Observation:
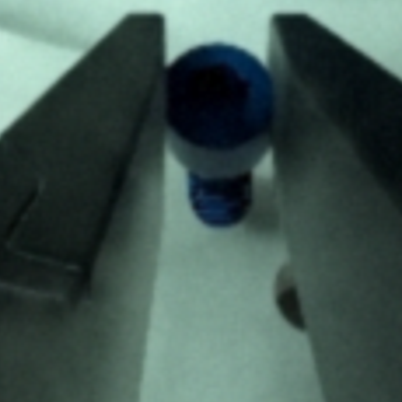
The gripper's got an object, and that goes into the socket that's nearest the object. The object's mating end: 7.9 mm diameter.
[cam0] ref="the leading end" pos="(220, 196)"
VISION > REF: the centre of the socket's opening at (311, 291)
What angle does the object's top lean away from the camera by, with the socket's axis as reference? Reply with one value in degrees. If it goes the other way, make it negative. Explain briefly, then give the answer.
Leading end at (220, 196)
20 mm back along its center line: (218, 126)
If it were straight, that would be at (221, 131)
The difference has a component of 4.9 px away from the camera
At about 8.63 px/mm, that's 4.9 / 8.63 = 0.6 mm
Its top leans asin(0.6 / 20) = 2° that way, so its leading end points toward the camera
Answer: 2
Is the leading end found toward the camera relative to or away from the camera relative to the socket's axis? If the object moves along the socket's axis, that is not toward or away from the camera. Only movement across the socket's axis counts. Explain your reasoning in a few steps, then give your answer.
Leading end at (220, 196), socket at (311, 291)
Gap along the axis ≈ 6.8 mm
Pushed straight in, it lands at (219, 215)
Its miss has a component of 56.9 px away from the camera
Scale that way ≈ 8.08 px/mm
Offset = 56.9 / 8.08 = 7.0 mm
Answer: away
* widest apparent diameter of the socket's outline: 79 px
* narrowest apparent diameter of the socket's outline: 70 px
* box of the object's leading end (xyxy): [188, 166, 251, 228]
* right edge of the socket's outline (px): (348, 299)
